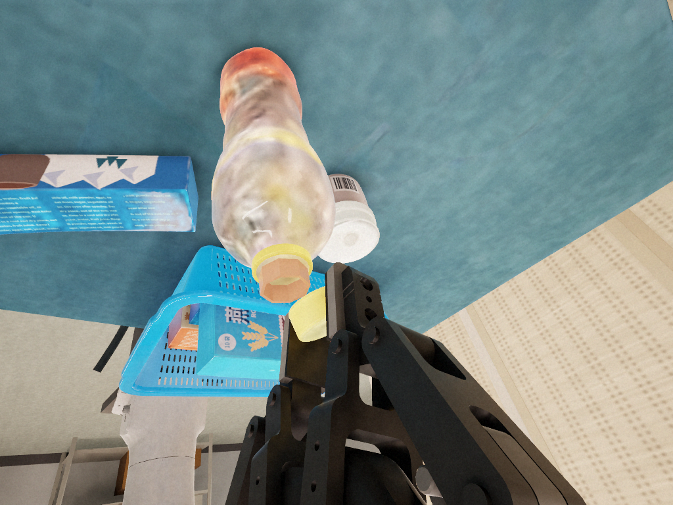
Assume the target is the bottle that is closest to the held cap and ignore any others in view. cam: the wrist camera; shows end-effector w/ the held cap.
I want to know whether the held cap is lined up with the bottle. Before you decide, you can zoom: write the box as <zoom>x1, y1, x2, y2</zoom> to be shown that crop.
<zoom>240, 220, 410, 390</zoom>
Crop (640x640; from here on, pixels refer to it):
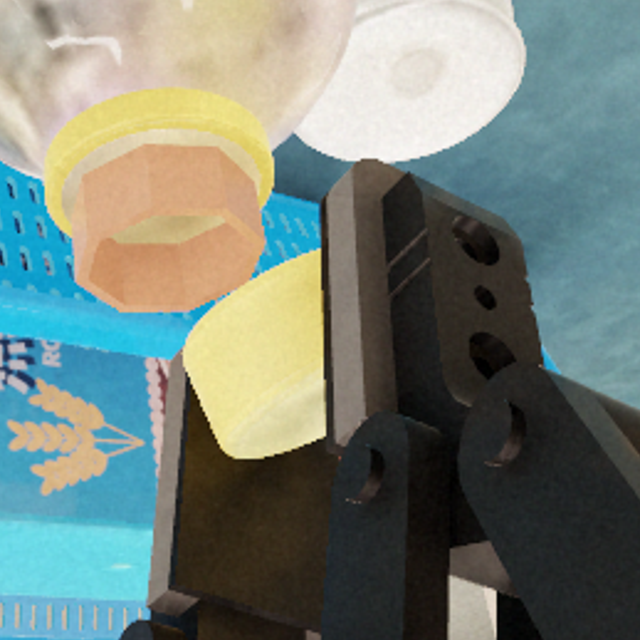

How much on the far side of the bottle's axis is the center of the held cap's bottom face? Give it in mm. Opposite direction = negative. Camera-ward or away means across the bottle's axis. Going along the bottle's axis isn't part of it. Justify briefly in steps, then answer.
Leading end at (289, 301), bottle at (171, 262)
Gap along the axis ≈ 9.1 mm
Pushed straight on, it lands at (278, 241)
Its miss has a component of 2.5 px towards the camera
Scale that way ≈ 4.46 px/mm
Offset = 2.5 / 4.46 = 0.6 mm
Answer: -0.6

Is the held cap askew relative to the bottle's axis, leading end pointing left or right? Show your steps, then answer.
Leading end at (289, 301)
10 mm back along its center line: (325, 373)
If it were straight, that would be at (304, 374)
The difference has a component of 22.2 px right
At about 8.46 px/mm, that's 22.2 / 8.46 = 2.6 mm
Its rear end leans asin(2.6 / 10) = 15° that way, so its leading end points left
Answer: Left

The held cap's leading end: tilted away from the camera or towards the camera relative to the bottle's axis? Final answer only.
Towards

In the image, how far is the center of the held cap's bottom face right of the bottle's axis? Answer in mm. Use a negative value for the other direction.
13.6

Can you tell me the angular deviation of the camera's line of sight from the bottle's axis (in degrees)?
56 deg

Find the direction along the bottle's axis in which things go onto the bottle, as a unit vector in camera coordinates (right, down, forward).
[-0.20, -0.76, 0.62]

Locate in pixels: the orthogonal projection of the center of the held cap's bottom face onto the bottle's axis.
(179, 324)
